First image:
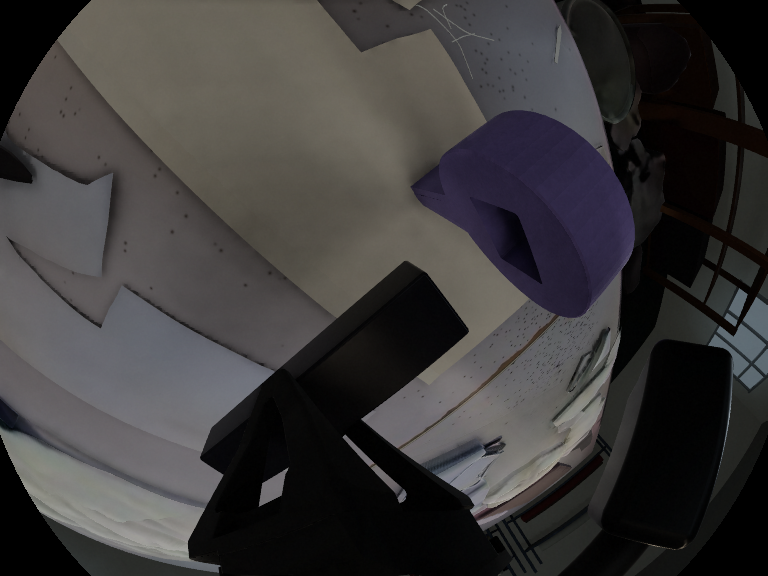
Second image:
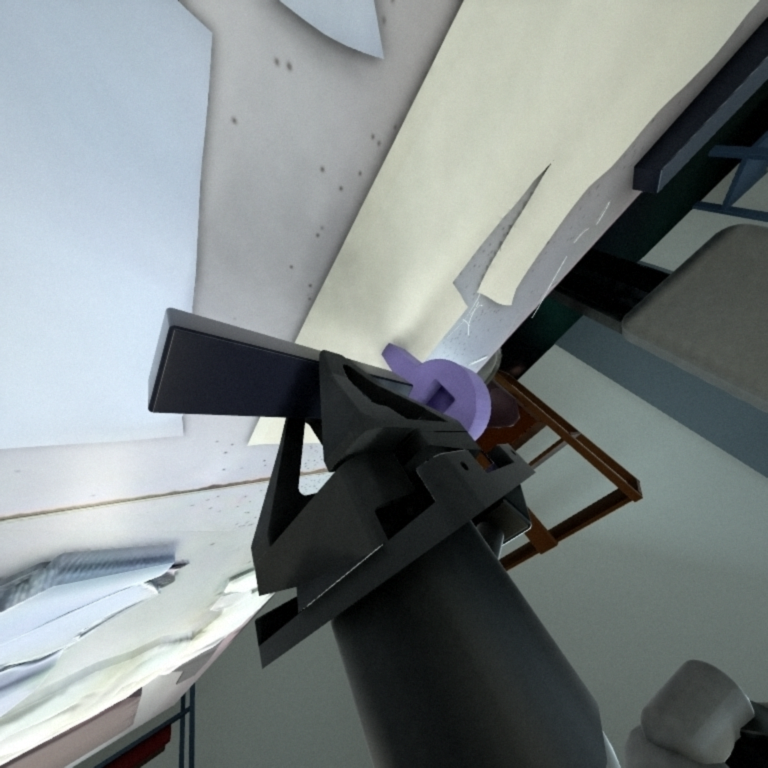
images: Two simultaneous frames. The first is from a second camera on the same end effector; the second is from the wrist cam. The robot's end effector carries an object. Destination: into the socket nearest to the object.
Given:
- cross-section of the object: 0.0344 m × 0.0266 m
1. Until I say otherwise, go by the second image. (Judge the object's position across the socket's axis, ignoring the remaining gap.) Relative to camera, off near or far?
Far
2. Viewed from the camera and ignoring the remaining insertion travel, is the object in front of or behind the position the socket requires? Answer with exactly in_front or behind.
behind
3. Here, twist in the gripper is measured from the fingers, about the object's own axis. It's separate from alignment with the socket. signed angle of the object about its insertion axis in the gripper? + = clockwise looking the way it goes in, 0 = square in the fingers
-15°
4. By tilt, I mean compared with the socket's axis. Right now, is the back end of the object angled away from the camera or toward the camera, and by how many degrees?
Toward the camera, 3 degrees
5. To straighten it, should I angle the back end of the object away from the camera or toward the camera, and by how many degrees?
Away from the camera, 3 degrees
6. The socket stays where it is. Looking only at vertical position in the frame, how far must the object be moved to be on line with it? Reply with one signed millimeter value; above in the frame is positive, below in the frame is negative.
-0.7 mm
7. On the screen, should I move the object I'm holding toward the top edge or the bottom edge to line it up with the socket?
bottom
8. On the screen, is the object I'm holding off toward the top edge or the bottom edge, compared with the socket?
top
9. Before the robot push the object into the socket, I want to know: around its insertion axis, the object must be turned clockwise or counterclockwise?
Clockwise
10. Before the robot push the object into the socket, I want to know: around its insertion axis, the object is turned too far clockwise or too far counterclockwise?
Too far counterclockwise
